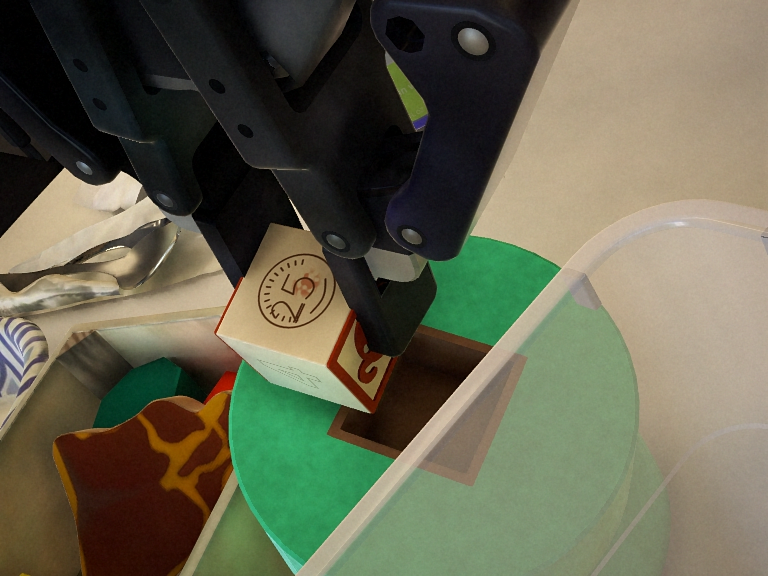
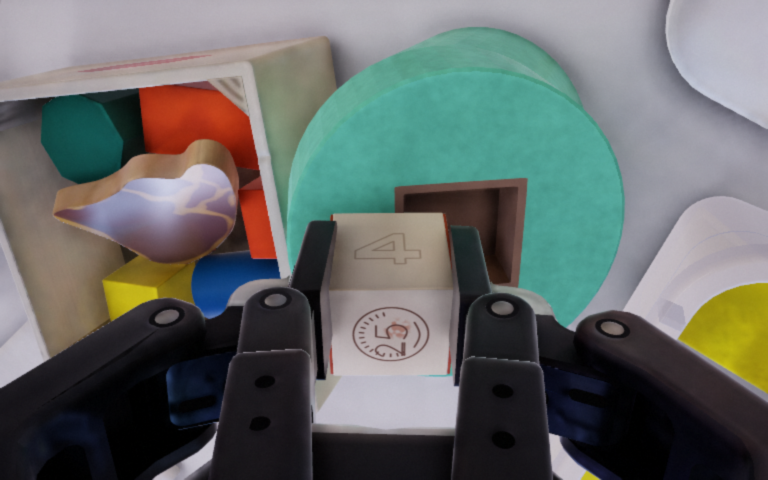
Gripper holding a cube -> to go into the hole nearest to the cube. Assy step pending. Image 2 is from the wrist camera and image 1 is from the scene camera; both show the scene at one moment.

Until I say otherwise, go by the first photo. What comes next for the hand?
Tilt the cube's rear end 12 degrees right and 4 degrees away from the camera, pivoting on its leading end. Shift the cube 15.9 mm right and 14.7 mm toward the camera. Then guide it straight in.

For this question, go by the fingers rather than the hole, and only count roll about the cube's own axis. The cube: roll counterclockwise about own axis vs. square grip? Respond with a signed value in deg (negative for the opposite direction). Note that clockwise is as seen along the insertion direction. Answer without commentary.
+1
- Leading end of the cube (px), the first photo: [343, 344]
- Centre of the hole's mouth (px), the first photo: [428, 395]
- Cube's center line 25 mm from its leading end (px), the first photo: [302, 298]
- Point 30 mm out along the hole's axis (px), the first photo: [412, 328]
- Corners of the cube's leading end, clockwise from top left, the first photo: [315, 279], [420, 305], [374, 415], [267, 382]
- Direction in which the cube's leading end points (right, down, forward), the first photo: [0.32, 0.44, 0.84]
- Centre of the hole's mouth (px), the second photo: [459, 240]
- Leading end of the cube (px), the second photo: [387, 255]
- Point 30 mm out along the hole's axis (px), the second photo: [485, 295]
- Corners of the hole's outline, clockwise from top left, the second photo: [402, 193], [518, 186], [511, 282], [403, 291]
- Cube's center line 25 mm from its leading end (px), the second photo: [388, 321]
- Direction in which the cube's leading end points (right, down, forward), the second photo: [0.00, -0.60, 0.80]
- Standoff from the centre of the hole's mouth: 9.0 mm
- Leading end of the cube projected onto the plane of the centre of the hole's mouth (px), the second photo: [384, 240]
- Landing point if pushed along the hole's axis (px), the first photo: [350, 363]

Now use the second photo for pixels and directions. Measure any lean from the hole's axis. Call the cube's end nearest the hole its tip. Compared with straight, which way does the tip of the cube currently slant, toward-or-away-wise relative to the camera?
Toward the camera

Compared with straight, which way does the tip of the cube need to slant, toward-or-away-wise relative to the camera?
Away from the camera
